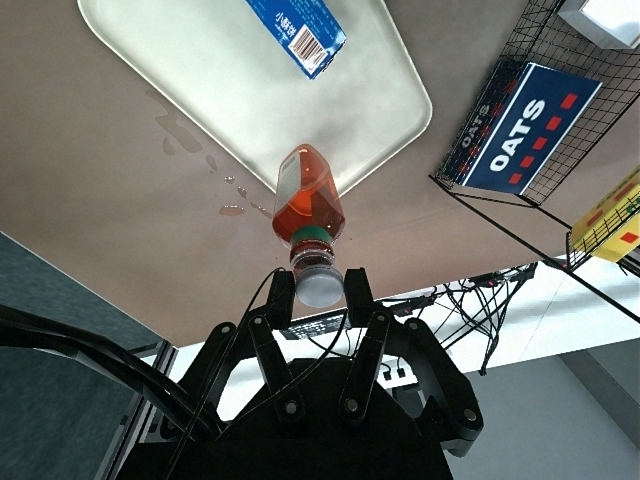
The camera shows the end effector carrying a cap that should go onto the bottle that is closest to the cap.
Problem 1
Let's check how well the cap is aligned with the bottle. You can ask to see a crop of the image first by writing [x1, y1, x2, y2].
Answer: [270, 210, 370, 310]
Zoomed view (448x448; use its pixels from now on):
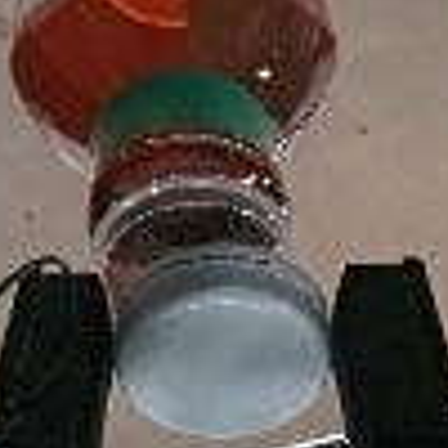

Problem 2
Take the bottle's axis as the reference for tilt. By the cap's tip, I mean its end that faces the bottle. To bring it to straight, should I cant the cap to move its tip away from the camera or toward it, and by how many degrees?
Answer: Tip toward the camera, 4°

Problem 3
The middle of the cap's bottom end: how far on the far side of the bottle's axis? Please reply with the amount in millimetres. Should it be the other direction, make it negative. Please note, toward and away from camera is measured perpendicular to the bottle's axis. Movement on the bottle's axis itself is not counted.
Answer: -2

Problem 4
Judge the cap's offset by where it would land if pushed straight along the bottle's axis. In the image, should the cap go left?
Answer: Yes

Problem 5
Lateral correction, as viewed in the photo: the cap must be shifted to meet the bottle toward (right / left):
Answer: Left

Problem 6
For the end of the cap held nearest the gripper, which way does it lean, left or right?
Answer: left

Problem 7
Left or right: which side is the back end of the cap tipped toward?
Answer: Left
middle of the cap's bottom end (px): x=222, y=323
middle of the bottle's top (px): x=195, y=307
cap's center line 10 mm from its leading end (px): x=222, y=364
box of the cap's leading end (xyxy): [114, 243, 328, 395]
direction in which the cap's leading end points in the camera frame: [-0.01, -0.58, 0.81]
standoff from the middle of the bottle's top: 6 mm
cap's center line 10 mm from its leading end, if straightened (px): x=226, y=366
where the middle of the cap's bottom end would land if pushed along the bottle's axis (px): x=219, y=299
